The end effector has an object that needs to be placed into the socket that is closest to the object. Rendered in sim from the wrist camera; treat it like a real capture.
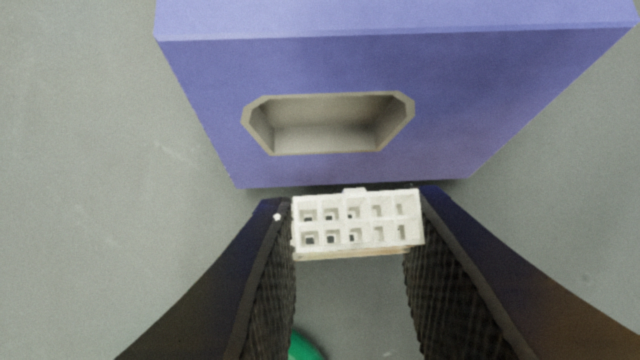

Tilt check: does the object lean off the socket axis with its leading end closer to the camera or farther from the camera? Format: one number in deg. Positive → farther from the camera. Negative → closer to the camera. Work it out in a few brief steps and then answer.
If it were straight, the object would be seen about 73° from end-on
It's seen about 81° from end-on
Its rear end leans 81 - 73 = 8° farther from the camera, so its leading end points closer to the camera
Final answer: -8
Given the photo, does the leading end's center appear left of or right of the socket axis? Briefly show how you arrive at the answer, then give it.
Leading end at (348, 197), socket at (327, 127)
Gap along the axis ≈ 16.0 mm
Pushed straight in, it lands at (342, 126)
Its miss has a component of 14.8 px right
Scale that way ≈ 4.62 px/mm
Offset = 14.8 / 4.62 = 3.2 mm
Final answer: Right
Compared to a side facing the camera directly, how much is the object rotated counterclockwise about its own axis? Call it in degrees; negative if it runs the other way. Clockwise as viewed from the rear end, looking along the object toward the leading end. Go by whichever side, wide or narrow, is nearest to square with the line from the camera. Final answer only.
-7
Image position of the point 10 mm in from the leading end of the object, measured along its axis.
(352, 247)
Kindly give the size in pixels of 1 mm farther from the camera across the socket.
2.1
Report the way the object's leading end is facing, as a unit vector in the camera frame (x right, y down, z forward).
[-0.07, -0.98, 0.21]
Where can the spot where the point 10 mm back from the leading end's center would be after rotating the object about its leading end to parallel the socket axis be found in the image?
(352, 246)
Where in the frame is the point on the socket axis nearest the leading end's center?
(332, 198)
